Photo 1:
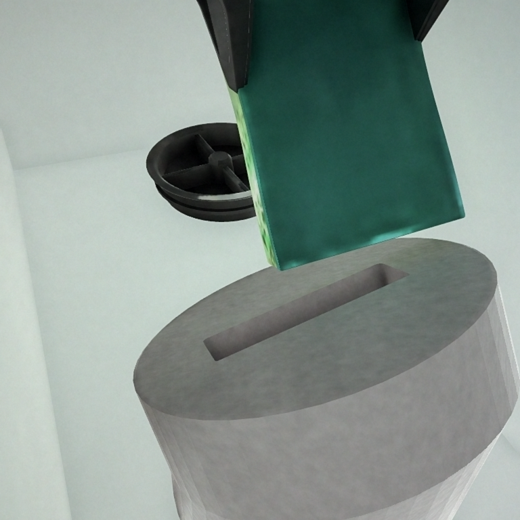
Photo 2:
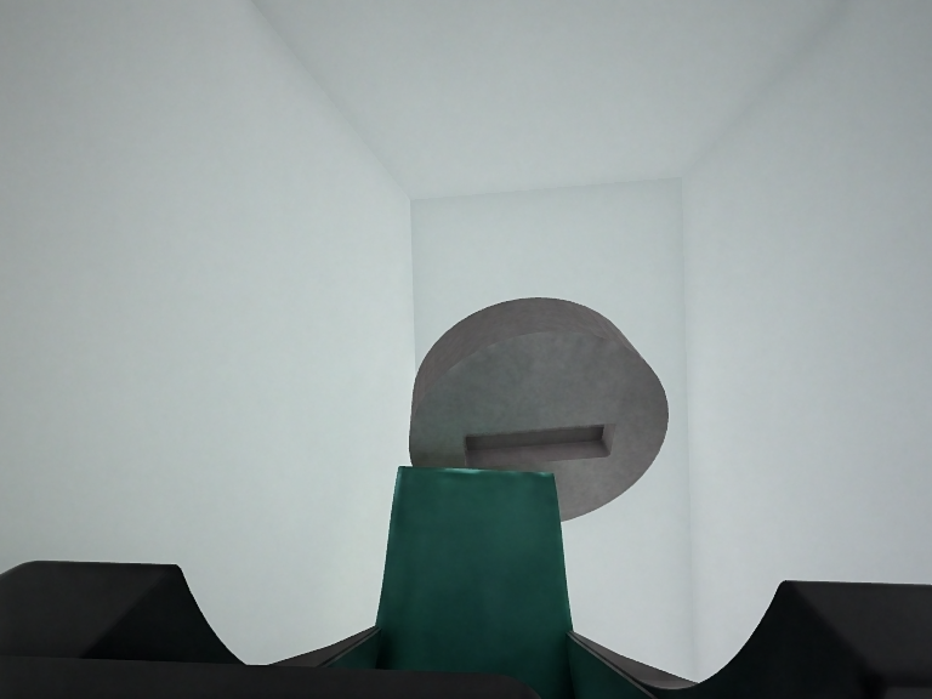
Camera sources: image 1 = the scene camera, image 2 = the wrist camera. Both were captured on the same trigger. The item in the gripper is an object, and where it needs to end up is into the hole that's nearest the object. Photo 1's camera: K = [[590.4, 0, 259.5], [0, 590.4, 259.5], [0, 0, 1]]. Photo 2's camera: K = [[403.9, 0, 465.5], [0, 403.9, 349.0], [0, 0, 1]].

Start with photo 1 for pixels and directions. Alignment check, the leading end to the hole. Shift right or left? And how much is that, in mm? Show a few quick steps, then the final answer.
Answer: Leading end at (365, 242), hole at (305, 307)
Gap along the axis ≈ 9.6 mm
Pushed straight in, it lands at (372, 267)
Its miss has a component of 76.6 px right
Scale that way ≈ 2.92 px/mm
Offset = 76.6 / 2.92 = 26.2 mm
Answer: left, 26.2 mm

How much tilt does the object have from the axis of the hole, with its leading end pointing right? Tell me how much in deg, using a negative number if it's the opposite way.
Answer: -3

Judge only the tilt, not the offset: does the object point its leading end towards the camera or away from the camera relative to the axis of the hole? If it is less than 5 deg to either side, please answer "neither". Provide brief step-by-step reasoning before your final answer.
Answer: If it were straight, the object would be seen about 73° from end-on
It's seen about 81° from end-on
Its tail end leans 81 - 73 = 8° away from the camera, so its leading end points towards the camera
Answer: towards

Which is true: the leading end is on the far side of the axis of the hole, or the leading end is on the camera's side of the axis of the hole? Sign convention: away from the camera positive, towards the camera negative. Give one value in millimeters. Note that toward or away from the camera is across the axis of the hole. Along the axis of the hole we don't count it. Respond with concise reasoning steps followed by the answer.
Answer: Photo 1: leading end at (365, 242), hole at (305, 307)
Photo 2: leading end at (475, 481), hole at (539, 446)
Let g be the gap along the axis, d the offset away from photo 1's camera, and s the offset to the right in photo 1
s ≈ 26.2 mm
In photo 1 it looks 15.1 mm out along the axis: 0.93 g + 0.37 d - 0.03 s = 15.1
In photo 2 it looks -32.3 mm across the axis (right is positive): -0.57 d - 0.82 s = -32.3
Solving: g = 9.5 mm, d = 19.0 mm
Answer: 19.0

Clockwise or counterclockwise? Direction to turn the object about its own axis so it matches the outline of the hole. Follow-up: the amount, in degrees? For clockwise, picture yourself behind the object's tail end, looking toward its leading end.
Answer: counterclockwise, 4 deg
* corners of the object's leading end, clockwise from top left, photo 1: (268, 266), (439, 216), (467, 217), (280, 272)
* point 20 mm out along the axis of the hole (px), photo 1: (286, 252)
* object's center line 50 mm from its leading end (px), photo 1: (331, 102)
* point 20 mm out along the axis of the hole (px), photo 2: (549, 480)
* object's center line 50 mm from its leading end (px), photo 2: (473, 604)
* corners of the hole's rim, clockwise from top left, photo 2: (463, 435), (616, 423), (609, 456), (465, 468)
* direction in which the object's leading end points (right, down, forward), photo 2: [0.03, -0.61, 0.79]
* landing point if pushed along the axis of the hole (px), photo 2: (473, 465)

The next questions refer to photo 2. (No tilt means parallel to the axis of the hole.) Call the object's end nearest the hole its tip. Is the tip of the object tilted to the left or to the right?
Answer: The tip is tilted to the right.

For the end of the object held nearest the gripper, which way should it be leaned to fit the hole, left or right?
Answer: right
